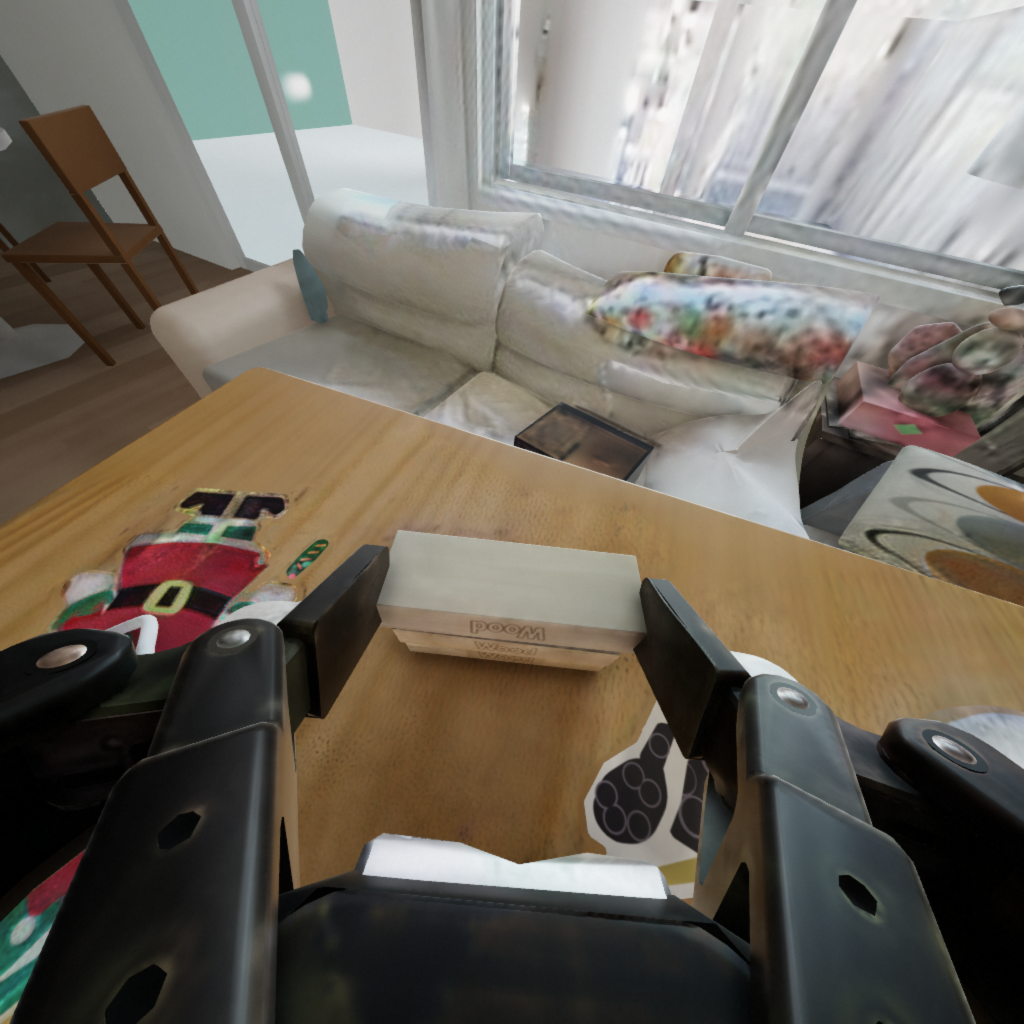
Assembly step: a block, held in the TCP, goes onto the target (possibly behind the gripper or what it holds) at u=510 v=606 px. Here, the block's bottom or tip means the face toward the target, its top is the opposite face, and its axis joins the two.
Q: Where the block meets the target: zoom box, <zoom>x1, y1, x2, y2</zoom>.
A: <zoom>240, 440, 660, 860</zoom>
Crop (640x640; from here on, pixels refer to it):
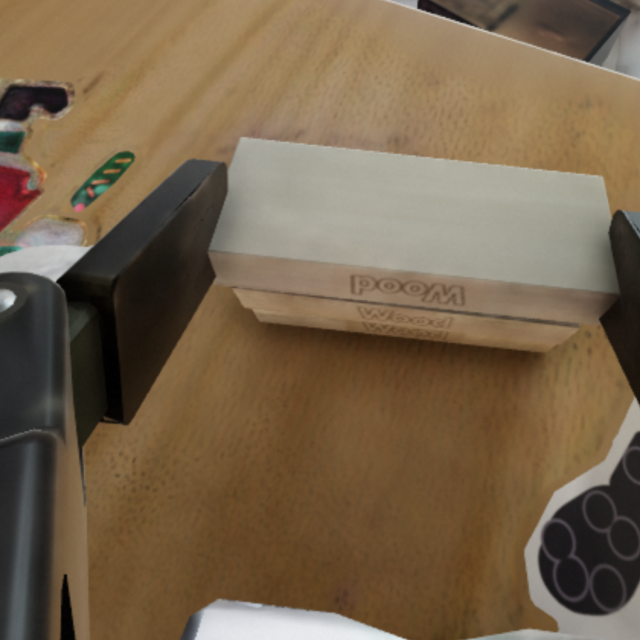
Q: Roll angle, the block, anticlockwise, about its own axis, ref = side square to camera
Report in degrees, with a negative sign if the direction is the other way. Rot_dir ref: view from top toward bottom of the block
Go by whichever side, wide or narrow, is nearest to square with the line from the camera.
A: 4
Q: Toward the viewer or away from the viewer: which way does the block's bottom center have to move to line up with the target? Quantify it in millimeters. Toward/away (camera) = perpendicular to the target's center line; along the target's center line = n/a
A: 2.3 mm away
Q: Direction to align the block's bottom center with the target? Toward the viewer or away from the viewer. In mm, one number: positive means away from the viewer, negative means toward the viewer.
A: 2.3
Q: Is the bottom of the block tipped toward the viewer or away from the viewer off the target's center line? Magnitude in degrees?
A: 5° toward
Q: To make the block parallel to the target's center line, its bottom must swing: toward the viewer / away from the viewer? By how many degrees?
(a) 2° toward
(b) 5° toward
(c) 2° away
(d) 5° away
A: d
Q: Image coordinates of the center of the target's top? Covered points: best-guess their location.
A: (411, 253)
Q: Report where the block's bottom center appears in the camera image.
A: (412, 245)
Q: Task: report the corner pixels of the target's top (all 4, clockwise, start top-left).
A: (259, 185), (572, 222), (582, 330), (228, 289)
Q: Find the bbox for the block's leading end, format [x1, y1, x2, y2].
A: [213, 176, 599, 326]
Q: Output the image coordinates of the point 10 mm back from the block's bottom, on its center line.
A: (416, 221)
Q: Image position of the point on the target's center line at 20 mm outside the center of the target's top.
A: (418, 214)
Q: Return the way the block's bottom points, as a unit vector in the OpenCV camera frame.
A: [-0.08, 0.66, 0.75]
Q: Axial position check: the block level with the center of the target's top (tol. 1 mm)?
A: no
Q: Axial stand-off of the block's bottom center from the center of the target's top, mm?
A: 10.0 mm
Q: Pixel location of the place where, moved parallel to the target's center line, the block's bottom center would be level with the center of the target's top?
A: (409, 263)
